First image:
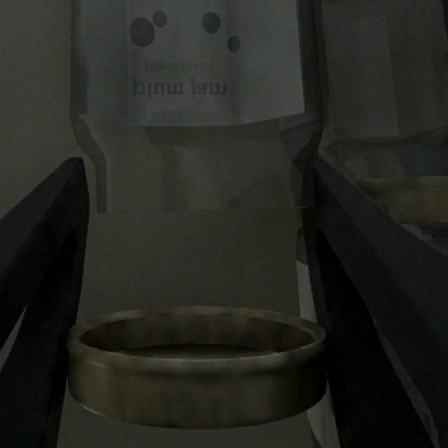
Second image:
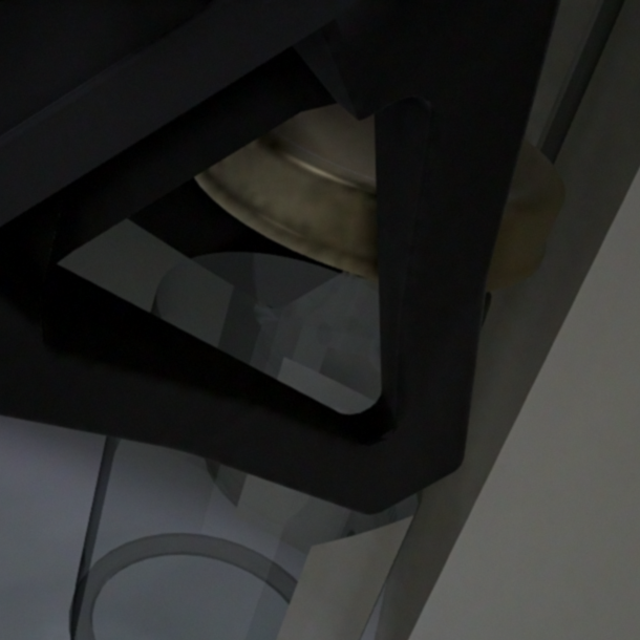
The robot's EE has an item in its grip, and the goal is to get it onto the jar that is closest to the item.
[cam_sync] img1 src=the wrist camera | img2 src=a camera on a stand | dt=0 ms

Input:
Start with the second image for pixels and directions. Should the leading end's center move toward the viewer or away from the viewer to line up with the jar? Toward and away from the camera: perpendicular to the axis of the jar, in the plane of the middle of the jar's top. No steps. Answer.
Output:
Away
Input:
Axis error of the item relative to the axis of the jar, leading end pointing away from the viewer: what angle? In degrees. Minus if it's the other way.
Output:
1
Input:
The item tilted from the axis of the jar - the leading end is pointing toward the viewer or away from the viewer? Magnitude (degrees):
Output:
Away, 1°
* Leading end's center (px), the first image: (195, 326)
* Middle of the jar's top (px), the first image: (205, 210)
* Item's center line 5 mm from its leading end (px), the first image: (196, 355)
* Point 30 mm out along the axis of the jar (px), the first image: (210, 381)
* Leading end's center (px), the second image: (365, 194)
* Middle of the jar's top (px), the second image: (299, 322)
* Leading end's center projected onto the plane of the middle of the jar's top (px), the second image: (319, 333)
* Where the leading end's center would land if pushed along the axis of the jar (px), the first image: (192, 210)
